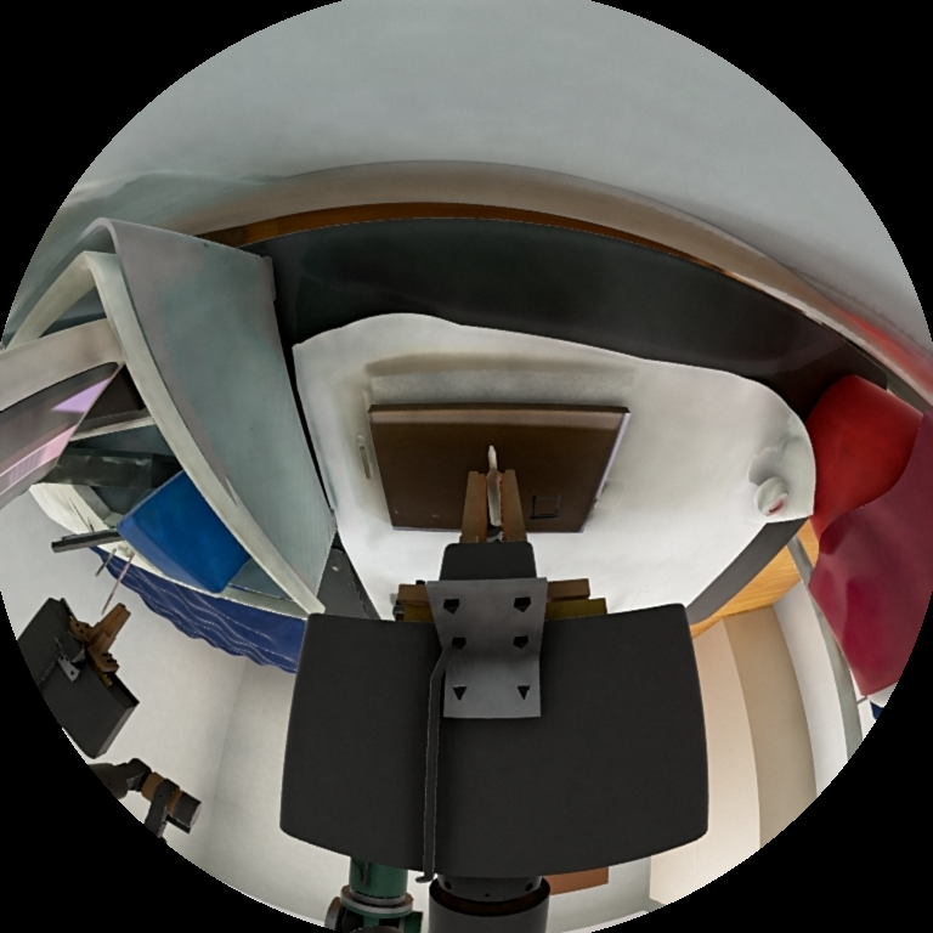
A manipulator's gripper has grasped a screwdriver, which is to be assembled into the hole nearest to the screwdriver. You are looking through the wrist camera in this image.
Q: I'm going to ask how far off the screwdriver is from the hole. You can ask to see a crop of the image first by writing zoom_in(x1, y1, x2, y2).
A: zoom_in(430, 470, 560, 600)
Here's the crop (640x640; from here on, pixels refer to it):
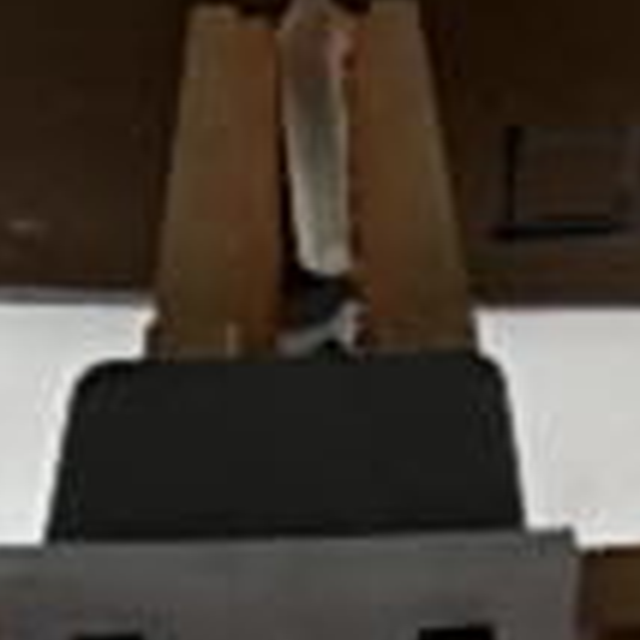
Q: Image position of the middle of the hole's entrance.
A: (288, 280)
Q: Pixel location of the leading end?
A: (334, 258)
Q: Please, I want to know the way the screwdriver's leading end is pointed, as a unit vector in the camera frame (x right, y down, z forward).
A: [0.12, 0.69, 0.71]
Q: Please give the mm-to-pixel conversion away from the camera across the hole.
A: 6.5
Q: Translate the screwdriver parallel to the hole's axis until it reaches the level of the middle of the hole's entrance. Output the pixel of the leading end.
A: (338, 318)
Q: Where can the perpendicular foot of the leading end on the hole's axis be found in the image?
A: (283, 221)
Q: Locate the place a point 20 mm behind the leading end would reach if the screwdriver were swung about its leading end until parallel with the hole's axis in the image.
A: (327, 137)
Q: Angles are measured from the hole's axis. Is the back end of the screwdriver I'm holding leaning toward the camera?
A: Yes.
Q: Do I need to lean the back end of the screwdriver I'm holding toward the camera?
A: No.
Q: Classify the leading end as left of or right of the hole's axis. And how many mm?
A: 5.5 mm right
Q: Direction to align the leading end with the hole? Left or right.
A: Left
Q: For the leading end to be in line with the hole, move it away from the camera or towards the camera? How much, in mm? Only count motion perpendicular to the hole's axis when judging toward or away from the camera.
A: 6.2 mm away
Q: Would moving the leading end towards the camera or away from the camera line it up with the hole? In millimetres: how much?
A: 6.2 mm away
